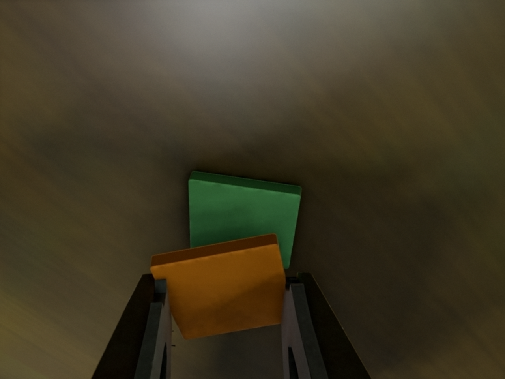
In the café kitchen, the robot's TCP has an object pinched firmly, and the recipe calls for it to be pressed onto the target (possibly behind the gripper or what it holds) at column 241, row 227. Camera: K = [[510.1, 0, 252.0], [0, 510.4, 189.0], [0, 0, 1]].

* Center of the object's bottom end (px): (226, 283)
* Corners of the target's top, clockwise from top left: (187, 179), (301, 195), (288, 269), (190, 254)
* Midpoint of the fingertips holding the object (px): (226, 290)
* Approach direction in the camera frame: [0.15, -0.65, 0.74]
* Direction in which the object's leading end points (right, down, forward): [-0.08, -0.64, 0.76]
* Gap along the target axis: 16.7 mm
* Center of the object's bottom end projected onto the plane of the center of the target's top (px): (239, 226)
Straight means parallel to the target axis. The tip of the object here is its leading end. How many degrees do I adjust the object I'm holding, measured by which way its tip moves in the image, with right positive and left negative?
12°
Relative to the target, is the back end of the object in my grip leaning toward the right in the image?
Yes
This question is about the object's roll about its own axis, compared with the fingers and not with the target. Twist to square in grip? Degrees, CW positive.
+13°
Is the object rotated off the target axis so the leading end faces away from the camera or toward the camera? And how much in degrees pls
4° away
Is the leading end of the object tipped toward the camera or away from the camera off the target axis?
Away
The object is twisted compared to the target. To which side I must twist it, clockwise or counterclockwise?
Clockwise
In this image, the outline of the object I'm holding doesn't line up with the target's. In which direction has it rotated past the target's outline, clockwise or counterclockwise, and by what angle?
Counterclockwise, 14°.
